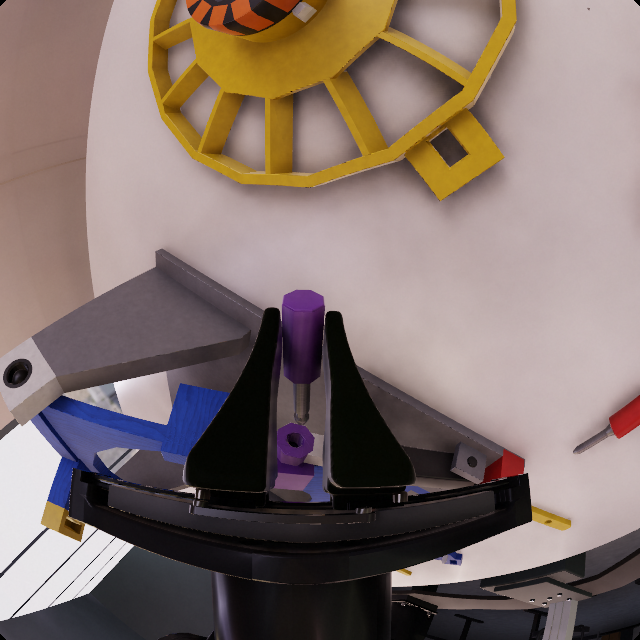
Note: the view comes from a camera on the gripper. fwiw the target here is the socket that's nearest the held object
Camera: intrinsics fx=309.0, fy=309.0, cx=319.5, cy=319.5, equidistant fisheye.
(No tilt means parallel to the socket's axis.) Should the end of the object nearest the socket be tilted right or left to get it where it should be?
left
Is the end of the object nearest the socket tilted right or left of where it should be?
right
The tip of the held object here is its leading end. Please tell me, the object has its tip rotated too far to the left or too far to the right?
Too far to the right.
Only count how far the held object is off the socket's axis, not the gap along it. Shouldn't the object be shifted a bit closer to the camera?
Yes
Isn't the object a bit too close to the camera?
No
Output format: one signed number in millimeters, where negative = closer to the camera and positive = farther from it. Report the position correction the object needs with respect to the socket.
-1.6
